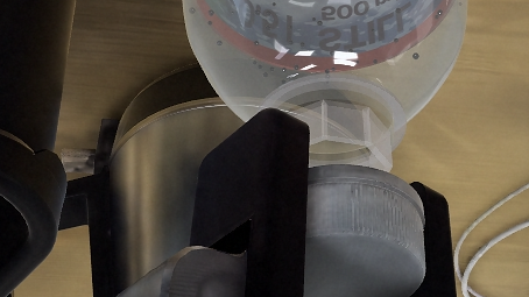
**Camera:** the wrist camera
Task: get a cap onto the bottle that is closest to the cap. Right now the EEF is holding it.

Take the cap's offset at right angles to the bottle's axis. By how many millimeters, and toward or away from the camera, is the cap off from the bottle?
14.0 mm toward the camera.

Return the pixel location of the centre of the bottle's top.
[332, 172]

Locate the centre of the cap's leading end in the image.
[336, 215]

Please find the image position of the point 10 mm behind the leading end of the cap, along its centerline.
[338, 268]

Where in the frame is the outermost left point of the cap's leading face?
[249, 219]

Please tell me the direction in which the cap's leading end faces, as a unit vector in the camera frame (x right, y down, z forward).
[-0.05, -0.77, 0.63]

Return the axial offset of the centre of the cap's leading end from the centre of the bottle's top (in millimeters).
18.7 mm

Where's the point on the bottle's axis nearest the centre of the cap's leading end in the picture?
[335, 257]

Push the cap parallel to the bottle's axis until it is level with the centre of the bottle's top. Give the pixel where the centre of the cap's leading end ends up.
[333, 127]
